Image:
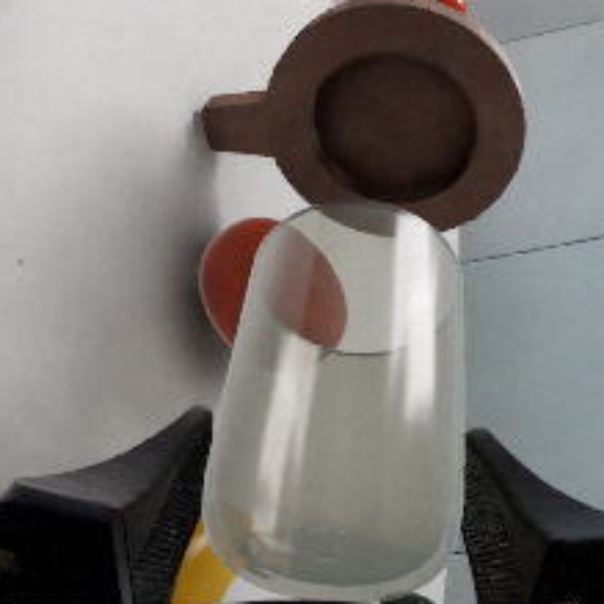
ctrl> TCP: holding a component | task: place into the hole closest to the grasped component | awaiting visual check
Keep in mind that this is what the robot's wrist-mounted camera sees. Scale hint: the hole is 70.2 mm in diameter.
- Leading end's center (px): [357, 285]
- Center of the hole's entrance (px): [391, 132]
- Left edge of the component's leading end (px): [253, 263]
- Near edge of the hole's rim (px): [411, 55]
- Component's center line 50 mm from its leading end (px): [344, 407]
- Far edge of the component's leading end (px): [338, 352]
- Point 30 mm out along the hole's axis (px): [381, 171]
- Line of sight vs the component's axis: 42°
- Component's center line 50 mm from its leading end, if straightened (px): [324, 405]
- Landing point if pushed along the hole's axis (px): [388, 164]

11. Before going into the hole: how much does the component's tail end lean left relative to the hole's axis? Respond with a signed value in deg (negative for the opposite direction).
-6

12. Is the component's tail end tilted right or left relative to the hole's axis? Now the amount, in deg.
Right, 6°

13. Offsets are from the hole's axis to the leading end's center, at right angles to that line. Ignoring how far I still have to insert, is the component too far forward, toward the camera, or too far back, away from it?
It's too far back.

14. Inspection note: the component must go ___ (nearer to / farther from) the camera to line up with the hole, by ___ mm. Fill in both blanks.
Nearer to, 15.1 mm

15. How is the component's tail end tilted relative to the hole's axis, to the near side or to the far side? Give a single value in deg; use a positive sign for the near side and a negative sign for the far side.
2
